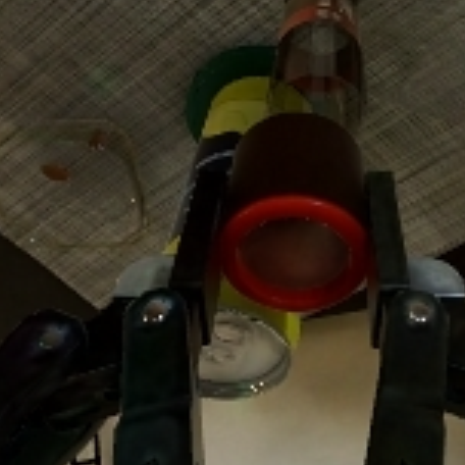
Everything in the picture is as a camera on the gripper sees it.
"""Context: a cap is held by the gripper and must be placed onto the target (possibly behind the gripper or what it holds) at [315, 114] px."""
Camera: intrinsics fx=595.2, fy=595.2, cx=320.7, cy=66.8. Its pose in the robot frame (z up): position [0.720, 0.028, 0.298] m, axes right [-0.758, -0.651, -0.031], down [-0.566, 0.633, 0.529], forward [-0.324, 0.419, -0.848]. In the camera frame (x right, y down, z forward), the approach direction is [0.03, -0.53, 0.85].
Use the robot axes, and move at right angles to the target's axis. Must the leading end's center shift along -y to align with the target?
Yes

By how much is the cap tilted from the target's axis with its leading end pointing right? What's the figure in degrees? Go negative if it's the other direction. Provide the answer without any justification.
-1

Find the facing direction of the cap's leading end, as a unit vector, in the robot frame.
[-0.02, 0.06, -1.00]

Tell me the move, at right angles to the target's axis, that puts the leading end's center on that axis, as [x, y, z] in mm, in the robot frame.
[-1.1, -5.2, 0.0]

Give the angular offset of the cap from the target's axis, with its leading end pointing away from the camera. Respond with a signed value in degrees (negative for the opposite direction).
3

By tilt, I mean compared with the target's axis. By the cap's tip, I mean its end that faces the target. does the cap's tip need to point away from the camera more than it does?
no

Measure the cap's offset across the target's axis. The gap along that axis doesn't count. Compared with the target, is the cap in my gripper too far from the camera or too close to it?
It's too far from the camera.

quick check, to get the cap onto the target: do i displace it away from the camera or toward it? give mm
toward the camera, 3.6 mm

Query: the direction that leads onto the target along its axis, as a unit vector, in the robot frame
[0.00, 0.00, -1.00]
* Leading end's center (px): [298, 166]
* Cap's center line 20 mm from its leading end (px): [294, 213]
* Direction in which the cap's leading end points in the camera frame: [0.01, -0.48, 0.88]
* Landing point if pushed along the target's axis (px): [302, 121]
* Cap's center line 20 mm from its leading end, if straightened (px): [293, 216]
